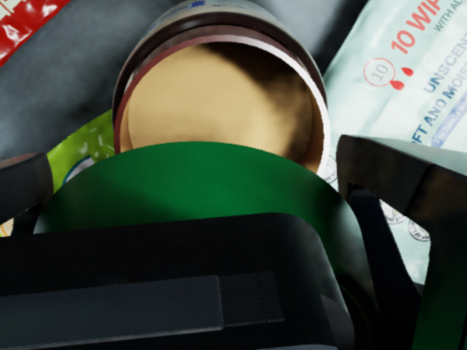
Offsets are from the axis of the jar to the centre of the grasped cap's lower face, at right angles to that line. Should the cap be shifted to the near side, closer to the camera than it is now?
Yes

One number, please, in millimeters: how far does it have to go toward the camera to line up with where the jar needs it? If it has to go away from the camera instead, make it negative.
+10.5 mm

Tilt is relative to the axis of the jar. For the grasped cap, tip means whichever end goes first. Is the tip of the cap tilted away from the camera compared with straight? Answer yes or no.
no

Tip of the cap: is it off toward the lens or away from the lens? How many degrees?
Toward the lens, 22.0°

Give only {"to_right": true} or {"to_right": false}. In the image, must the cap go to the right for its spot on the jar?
{"to_right": true}

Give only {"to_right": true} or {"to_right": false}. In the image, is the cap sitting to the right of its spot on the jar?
{"to_right": false}
